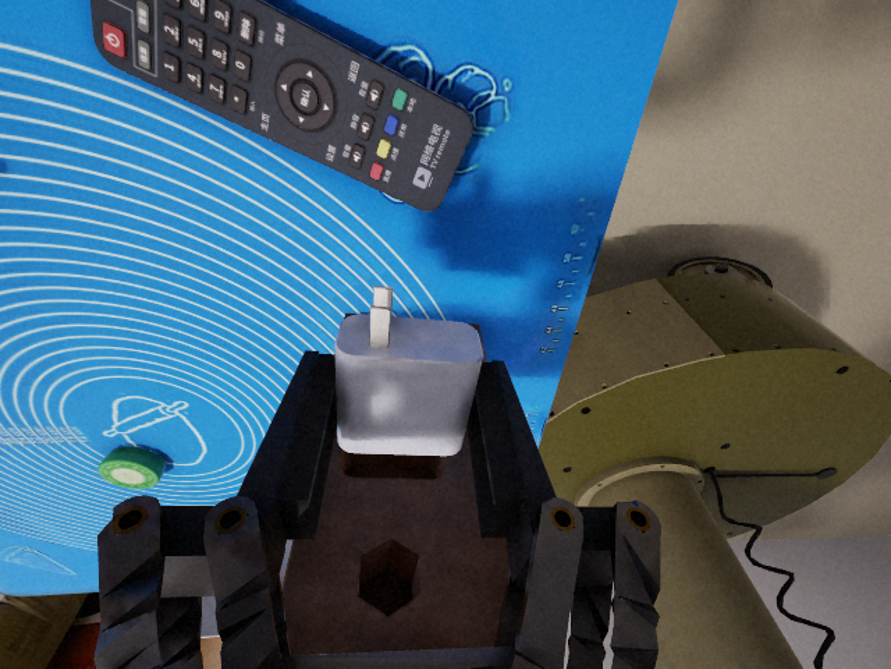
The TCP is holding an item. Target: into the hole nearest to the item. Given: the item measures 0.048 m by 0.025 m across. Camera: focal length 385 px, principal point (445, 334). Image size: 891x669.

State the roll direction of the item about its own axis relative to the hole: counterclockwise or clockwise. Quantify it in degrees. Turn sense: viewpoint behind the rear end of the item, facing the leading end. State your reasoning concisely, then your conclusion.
Across its leading end, its midline runs from (340, 426) to (460, 431)
Matched to the hole, that would run from (340, 427) to (460, 431)
So it's rolled about 0°
=> 0 deg
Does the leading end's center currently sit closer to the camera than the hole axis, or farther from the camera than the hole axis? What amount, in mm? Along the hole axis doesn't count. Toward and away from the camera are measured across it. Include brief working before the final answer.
Leading end at (401, 429), hole at (394, 453)
Gap along the axis ≈ 31.6 mm
Pushed straight in, it lands at (395, 472)
Its miss has a component of 19.3 px closer to the camera
Scale that way ≈ 1.94 px/mm
Offset = 19.3 / 1.94 = 9.9 mm
=> 9.9 mm closer
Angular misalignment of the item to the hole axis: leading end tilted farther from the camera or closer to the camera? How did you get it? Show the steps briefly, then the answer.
If it were straight, the item would be seen about 37° from end-on
It's seen about 42° from end-on
Its rear end leans 42 - 37 = 5° farther from the camera, so its leading end points closer to the camera
=> closer
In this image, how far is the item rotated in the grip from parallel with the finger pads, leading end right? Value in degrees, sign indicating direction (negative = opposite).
-1
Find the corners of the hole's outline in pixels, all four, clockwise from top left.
(345, 428), (444, 432), (447, 479), (337, 476)
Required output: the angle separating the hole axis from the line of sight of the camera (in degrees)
34
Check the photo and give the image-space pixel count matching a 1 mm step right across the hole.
2.1
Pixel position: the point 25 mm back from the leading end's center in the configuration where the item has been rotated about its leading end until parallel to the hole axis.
(407, 386)
